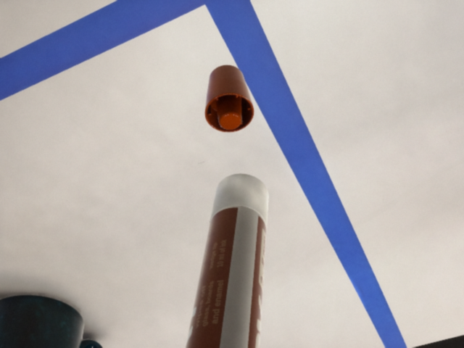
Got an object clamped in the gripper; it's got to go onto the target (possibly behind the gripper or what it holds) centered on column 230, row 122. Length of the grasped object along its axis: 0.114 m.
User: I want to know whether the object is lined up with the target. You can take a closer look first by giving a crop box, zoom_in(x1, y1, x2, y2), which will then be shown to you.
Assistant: zoom_in(130, 90, 340, 300)
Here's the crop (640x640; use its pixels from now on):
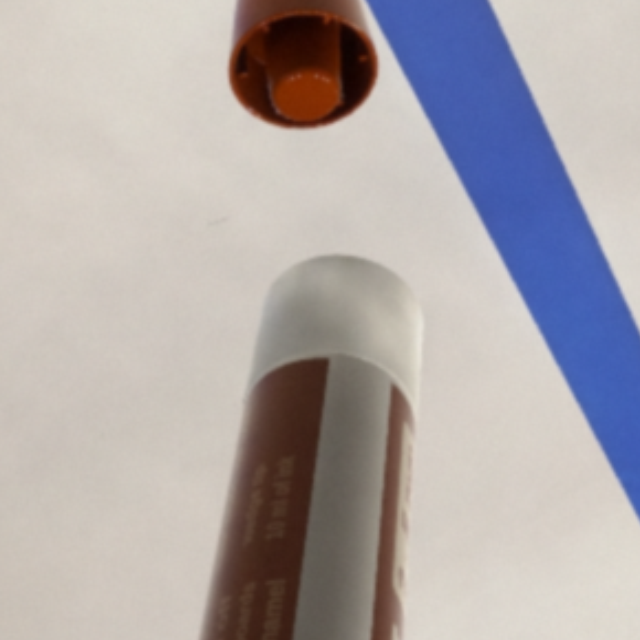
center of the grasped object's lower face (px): (341,318)
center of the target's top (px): (305,97)
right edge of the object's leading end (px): (422,318)
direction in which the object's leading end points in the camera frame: [0.09, -0.58, 0.81]
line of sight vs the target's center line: 39.0°
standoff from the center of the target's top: 36 mm
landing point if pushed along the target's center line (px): (321,111)

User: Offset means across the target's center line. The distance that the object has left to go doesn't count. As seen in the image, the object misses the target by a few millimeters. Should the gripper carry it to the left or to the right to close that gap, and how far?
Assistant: To the left, 2 mm

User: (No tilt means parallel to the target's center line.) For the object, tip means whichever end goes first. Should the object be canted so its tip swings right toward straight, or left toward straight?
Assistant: Left

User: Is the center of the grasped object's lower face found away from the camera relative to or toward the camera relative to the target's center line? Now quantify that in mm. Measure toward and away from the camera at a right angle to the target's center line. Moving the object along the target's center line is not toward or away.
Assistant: away, 2 mm

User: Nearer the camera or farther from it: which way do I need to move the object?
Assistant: Nearer the camera.

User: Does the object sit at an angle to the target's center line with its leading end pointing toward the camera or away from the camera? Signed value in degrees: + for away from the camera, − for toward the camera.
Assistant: 9.5
